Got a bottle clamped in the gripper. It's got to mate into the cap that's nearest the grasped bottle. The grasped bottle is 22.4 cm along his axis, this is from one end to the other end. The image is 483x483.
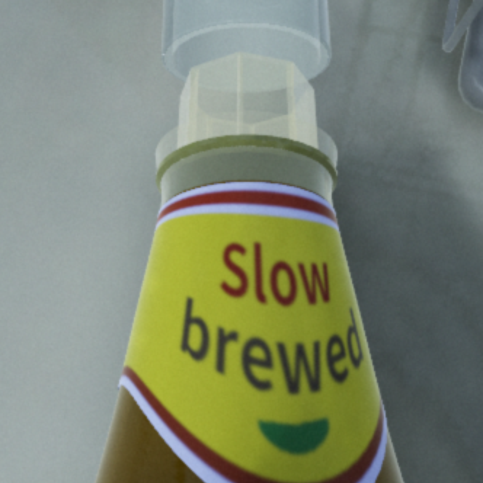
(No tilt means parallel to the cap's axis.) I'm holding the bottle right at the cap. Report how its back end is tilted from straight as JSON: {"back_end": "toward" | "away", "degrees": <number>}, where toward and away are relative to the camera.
{"back_end": "toward", "degrees": 13}
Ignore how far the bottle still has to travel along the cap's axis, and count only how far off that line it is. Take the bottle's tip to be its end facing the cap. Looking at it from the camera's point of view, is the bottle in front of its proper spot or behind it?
behind
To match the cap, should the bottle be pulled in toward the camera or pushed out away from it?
Pulled in
